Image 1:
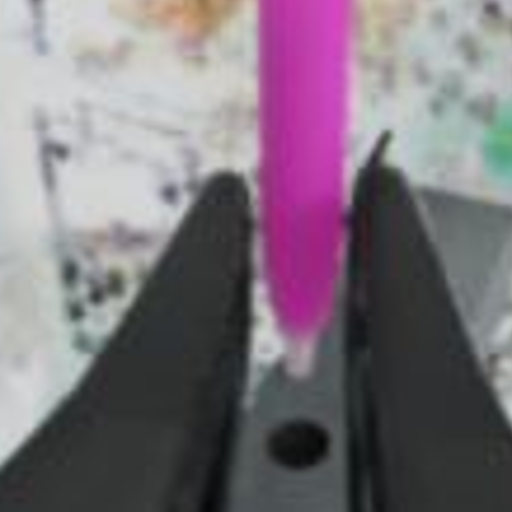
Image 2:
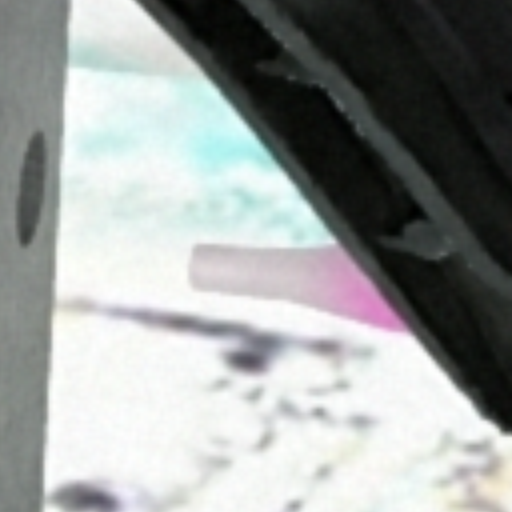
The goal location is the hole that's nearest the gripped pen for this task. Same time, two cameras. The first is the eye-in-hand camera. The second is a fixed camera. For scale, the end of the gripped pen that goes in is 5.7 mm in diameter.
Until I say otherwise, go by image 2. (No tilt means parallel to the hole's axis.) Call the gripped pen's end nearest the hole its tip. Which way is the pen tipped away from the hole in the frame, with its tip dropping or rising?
dropping
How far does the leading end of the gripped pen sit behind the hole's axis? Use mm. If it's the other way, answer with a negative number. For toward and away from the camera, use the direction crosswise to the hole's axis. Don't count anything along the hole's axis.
+2.8
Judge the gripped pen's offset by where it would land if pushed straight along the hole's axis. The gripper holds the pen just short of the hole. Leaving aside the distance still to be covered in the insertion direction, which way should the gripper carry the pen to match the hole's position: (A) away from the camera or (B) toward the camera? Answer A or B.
B
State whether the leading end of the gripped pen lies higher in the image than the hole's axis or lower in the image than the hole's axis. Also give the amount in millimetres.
3.3 mm lower
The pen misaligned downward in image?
Yes
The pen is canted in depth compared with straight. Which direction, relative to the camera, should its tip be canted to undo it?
Toward the camera
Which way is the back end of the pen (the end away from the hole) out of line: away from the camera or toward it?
Toward it
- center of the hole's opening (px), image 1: [298, 444]
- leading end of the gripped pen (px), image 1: [298, 366]
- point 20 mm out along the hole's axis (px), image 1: [289, 340]
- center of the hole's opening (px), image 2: [31, 188]
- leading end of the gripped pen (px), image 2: [195, 267]
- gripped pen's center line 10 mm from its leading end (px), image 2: [359, 281]
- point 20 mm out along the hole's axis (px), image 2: [367, 231]
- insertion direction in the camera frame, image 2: [-0.99, -0.12, 0.11]
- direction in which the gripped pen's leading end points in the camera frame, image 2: [-0.97, -0.07, 0.22]
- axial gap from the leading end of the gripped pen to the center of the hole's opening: 9.7 mm
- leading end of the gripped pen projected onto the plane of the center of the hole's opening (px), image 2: [34, 246]
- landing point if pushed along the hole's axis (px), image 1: [302, 414]
